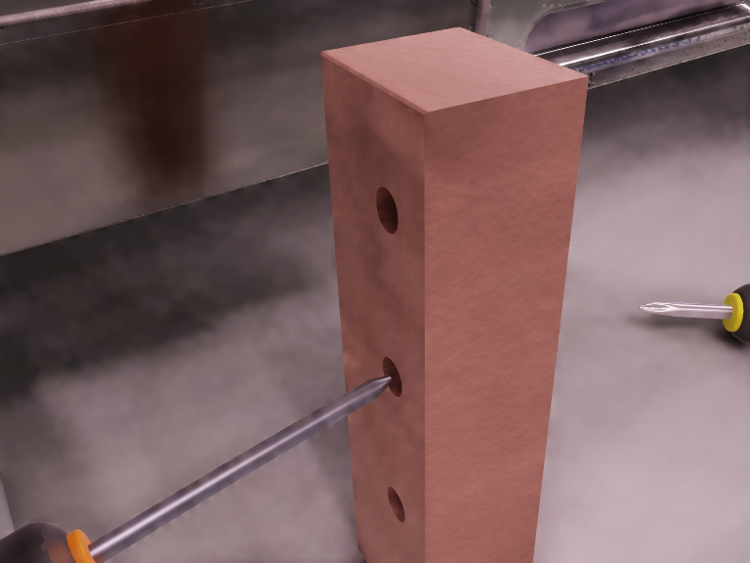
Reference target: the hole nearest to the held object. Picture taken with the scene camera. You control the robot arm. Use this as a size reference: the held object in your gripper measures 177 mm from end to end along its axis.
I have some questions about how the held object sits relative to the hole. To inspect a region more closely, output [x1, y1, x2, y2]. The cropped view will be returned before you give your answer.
[230, 270, 440, 480]
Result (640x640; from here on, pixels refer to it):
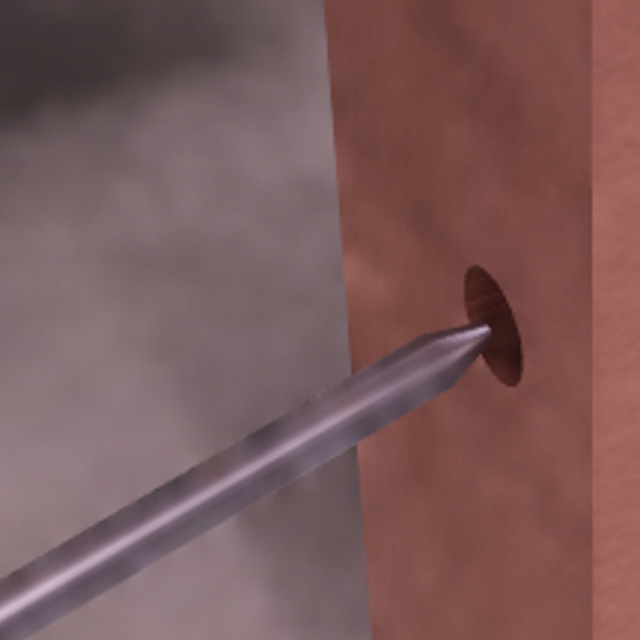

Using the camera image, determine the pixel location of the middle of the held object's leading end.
(487, 330)

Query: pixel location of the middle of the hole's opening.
(492, 326)

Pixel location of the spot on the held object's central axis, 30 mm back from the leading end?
(127, 547)

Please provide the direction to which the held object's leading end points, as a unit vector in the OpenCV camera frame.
[0.83, -0.46, 0.31]

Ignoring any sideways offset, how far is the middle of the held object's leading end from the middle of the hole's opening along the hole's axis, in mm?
2.3 mm

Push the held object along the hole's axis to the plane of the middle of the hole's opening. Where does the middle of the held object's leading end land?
(515, 320)

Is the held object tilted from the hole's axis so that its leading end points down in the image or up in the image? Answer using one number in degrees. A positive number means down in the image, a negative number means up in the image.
-10.5

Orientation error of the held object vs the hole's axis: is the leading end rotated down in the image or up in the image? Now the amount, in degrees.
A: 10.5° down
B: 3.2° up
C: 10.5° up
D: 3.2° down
C

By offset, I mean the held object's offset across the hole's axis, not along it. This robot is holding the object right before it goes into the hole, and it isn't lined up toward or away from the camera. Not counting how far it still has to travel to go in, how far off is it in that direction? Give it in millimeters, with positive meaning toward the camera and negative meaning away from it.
+4.7 mm

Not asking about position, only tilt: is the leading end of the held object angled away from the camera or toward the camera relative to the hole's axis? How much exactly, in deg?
Toward, 4.8°

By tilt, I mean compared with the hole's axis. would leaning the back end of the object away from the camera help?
no

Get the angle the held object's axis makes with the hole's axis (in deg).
11.5°
